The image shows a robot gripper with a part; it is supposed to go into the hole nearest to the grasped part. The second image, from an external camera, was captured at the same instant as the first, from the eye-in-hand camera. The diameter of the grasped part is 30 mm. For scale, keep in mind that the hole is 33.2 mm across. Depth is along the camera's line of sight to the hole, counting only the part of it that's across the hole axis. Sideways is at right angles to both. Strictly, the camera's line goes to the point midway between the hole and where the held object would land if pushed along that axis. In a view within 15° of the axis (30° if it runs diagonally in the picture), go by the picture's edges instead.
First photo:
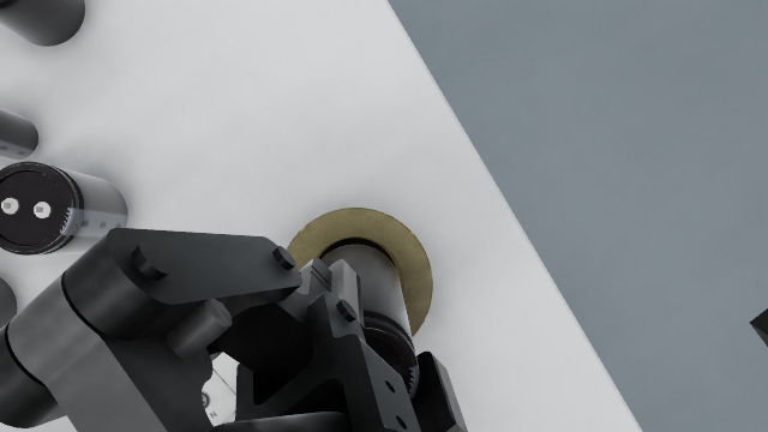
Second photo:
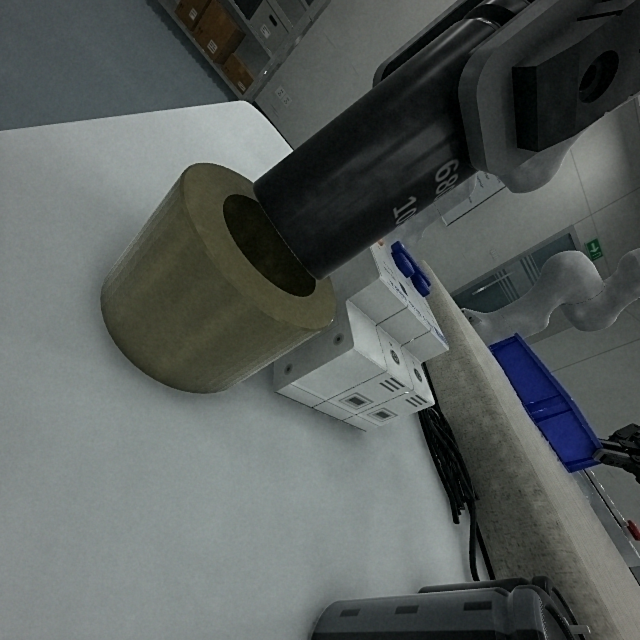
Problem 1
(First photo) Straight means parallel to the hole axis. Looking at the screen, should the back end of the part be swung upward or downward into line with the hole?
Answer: upward
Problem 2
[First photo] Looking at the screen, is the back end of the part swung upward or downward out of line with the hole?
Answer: downward
